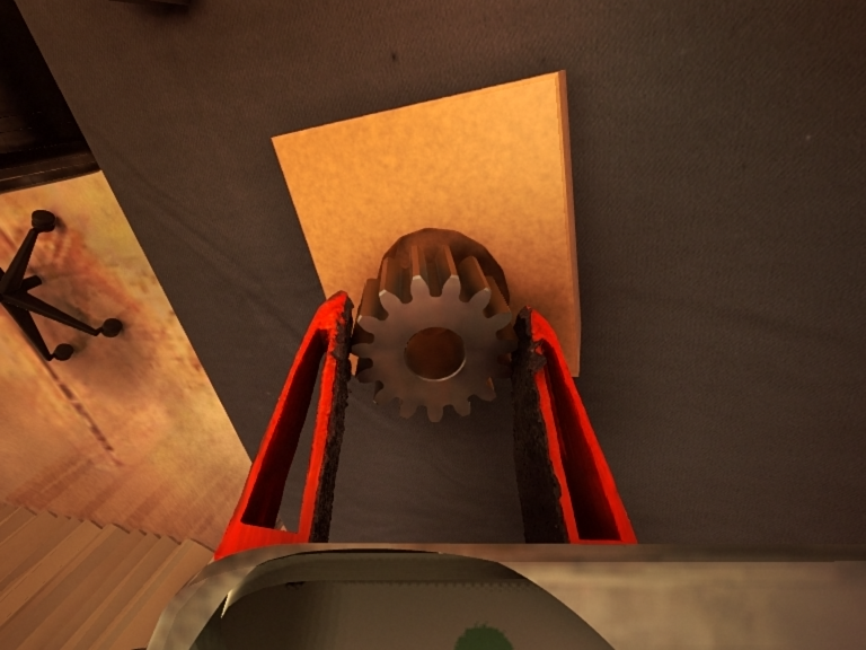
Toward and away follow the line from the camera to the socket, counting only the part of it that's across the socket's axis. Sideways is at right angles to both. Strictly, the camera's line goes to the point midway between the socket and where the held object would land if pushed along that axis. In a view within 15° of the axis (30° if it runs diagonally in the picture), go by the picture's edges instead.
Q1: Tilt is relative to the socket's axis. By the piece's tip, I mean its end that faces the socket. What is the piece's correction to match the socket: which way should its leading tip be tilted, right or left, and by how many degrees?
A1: Right, 15.7 degrees
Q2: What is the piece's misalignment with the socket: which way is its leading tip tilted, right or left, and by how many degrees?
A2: Left, 15.7 degrees
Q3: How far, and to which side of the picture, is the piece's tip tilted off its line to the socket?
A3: 15.7° to the left
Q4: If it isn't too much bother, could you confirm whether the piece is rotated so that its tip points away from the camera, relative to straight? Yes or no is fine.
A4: Yes
